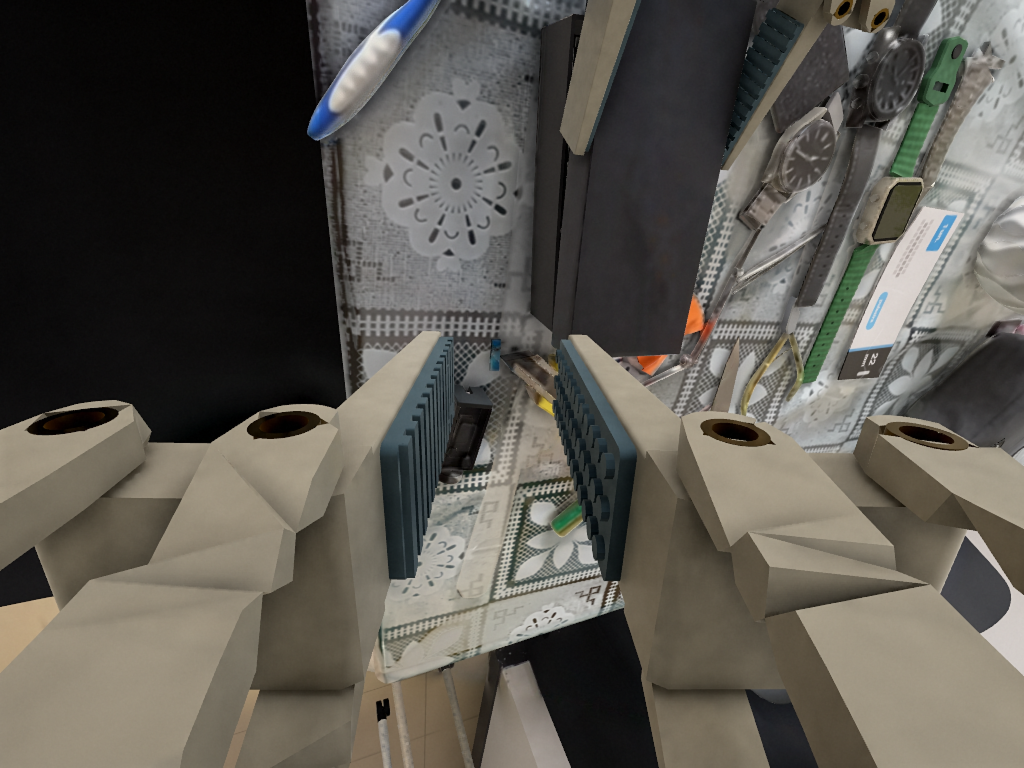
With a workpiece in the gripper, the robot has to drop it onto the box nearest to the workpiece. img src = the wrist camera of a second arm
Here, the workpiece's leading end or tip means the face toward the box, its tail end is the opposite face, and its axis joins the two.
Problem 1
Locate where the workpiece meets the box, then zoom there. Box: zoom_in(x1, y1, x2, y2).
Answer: zoom_in(370, 0, 950, 580)
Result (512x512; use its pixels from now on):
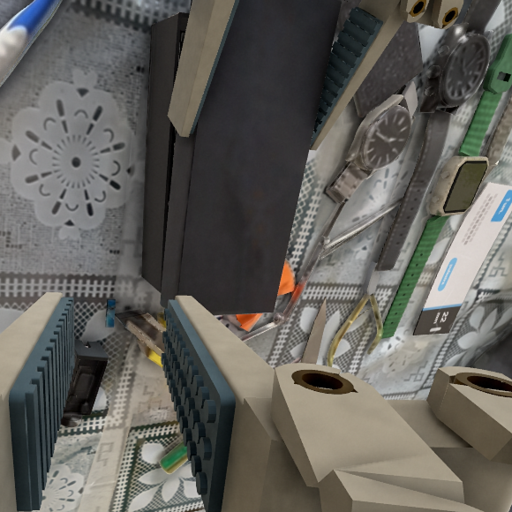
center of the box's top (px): (212, 174)
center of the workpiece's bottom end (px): (227, 172)
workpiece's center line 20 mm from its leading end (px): (248, 173)
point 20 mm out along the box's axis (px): (232, 178)
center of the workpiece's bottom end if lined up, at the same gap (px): (231, 178)
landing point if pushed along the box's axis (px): (208, 168)
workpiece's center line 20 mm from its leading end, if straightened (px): (249, 177)
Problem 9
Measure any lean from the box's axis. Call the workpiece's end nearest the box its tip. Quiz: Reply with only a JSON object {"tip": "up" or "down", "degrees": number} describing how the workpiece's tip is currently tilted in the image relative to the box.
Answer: {"tip": "down", "degrees": 5}
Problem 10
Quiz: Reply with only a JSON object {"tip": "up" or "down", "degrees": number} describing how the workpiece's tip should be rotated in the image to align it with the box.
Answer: {"tip": "up", "degrees": 5}
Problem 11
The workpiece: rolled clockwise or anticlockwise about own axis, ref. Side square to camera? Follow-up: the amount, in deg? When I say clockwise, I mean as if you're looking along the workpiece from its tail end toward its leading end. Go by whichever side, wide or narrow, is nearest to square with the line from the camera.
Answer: clockwise, 1°
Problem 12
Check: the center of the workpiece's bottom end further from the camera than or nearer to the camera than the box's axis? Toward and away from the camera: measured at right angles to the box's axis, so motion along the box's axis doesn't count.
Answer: nearer
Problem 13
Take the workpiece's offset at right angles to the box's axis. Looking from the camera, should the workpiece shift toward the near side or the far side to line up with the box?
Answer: Far side
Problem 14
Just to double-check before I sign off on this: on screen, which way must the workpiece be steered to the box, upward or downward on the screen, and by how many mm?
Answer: Downward, 2.5 mm
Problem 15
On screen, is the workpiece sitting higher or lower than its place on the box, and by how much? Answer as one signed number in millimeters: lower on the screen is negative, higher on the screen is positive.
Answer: +2.5 mm
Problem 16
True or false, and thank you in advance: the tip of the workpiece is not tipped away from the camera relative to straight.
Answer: False
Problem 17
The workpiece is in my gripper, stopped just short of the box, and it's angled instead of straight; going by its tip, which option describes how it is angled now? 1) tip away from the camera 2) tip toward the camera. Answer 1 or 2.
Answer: 1
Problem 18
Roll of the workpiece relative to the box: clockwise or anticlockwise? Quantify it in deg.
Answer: clockwise, 5°
